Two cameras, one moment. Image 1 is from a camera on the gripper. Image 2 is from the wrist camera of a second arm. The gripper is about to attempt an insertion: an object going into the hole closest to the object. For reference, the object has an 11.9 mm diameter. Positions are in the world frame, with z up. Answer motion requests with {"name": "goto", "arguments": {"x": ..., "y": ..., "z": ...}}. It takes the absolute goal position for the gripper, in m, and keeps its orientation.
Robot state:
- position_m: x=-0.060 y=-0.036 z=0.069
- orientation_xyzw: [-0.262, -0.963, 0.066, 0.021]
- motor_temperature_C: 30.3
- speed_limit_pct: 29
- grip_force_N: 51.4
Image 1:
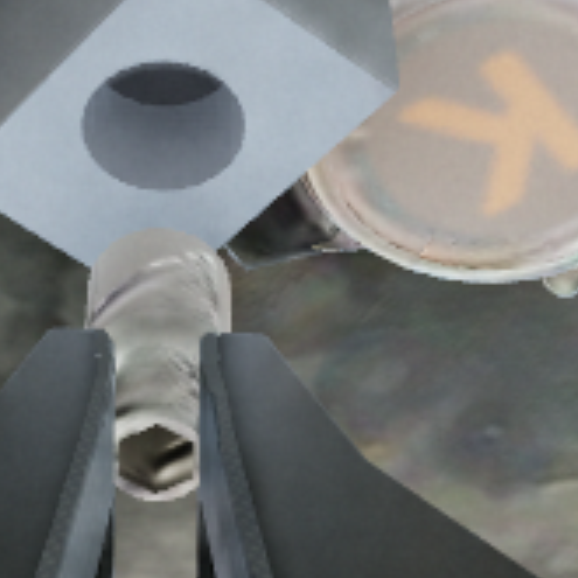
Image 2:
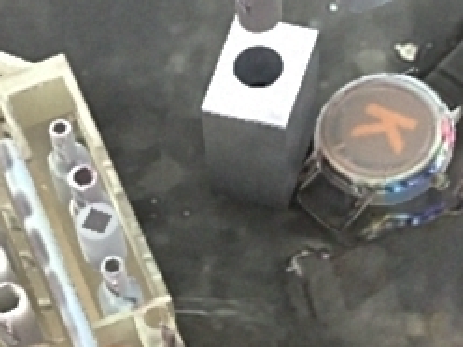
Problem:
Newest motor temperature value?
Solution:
30.3 C

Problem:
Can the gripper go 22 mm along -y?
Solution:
{"name": "goto", "arguments": {"x": -0.060, "y": -0.058, "z": 0.069}}

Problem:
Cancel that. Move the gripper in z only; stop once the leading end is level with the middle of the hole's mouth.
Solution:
{"name": "goto", "arguments": {"x": -0.060, "y": -0.036, "z": 0.051}}
